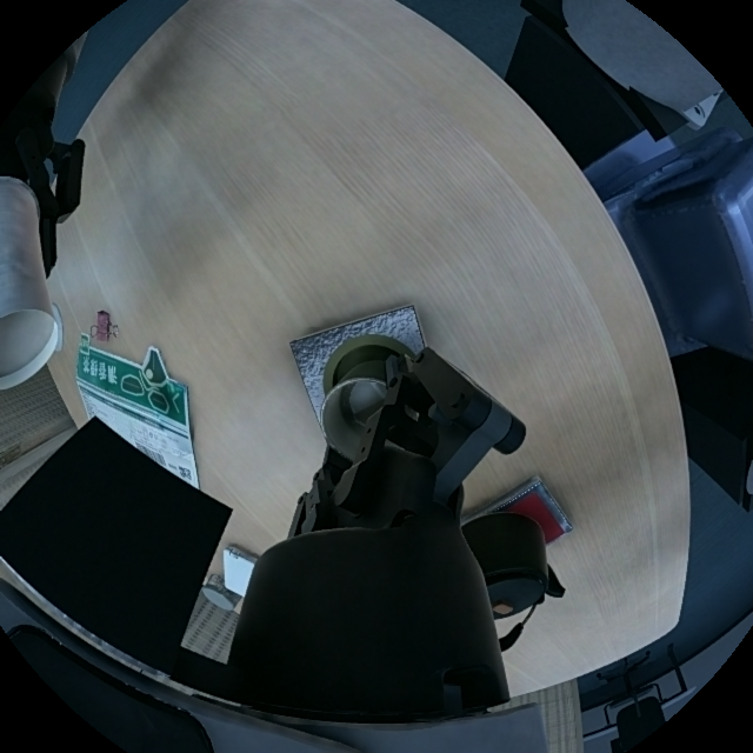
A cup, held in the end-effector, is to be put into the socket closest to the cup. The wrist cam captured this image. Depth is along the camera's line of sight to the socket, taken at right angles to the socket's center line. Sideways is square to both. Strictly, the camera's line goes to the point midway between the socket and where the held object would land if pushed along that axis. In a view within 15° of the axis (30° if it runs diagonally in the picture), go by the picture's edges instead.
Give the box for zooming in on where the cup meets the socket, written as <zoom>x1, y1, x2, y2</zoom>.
<zoom>300, 280, 480, 460</zoom>
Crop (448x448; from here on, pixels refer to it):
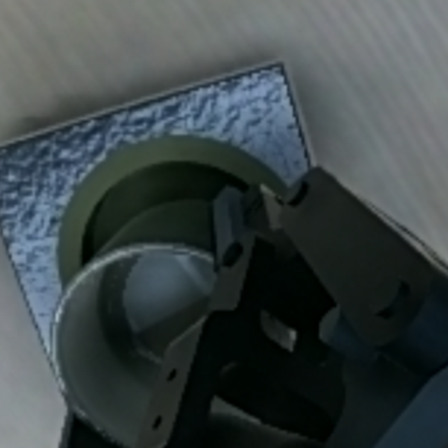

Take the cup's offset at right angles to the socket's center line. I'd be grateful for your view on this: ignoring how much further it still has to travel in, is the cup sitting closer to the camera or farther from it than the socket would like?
farther

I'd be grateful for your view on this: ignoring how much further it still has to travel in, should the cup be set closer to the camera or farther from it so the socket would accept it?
closer

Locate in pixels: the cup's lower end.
(197, 297)

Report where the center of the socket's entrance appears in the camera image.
(183, 267)

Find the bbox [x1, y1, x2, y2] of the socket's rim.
[80, 161, 291, 363]

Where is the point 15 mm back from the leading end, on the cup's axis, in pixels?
(187, 320)

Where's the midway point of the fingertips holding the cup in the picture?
(179, 312)

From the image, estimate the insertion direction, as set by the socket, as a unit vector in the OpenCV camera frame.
[0.17, -0.29, 0.94]

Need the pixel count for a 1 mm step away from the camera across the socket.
3.4

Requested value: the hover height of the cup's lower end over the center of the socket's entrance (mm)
2

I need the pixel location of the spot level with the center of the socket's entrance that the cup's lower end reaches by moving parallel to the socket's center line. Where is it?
(198, 295)
